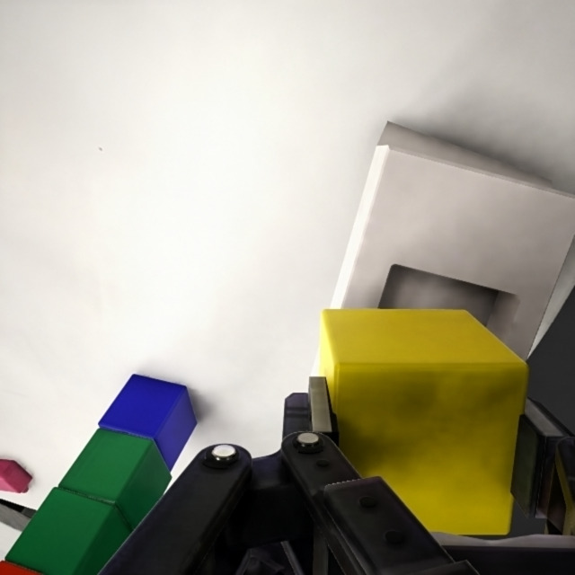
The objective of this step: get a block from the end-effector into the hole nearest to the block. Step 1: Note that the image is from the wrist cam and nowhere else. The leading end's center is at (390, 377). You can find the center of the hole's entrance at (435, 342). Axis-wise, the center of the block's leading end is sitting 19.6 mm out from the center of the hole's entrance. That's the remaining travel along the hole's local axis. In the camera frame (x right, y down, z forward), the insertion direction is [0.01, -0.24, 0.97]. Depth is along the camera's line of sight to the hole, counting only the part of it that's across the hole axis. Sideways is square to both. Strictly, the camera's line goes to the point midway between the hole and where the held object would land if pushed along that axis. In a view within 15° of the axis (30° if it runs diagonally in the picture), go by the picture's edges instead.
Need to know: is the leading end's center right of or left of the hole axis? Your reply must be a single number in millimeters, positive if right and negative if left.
-20
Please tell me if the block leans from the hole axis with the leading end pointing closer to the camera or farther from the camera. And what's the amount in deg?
Farther, 0.1°
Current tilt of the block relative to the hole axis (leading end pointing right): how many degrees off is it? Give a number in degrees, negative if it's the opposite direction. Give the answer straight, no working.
-0.6
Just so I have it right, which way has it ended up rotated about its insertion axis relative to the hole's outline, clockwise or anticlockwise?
Anticlockwise
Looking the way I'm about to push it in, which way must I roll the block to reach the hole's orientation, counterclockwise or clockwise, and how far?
Clockwise, 13.9°.
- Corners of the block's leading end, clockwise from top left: (320, 307), (468, 308), (455, 443), (317, 442)
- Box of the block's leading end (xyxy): [317, 307, 468, 443]
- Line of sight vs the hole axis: 24.3°
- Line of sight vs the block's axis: 25.1°
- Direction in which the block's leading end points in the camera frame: [0.01, -0.24, 0.97]
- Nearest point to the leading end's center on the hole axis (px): (450, 362)
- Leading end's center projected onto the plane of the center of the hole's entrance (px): (381, 356)
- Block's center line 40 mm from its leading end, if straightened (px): (414, 436)
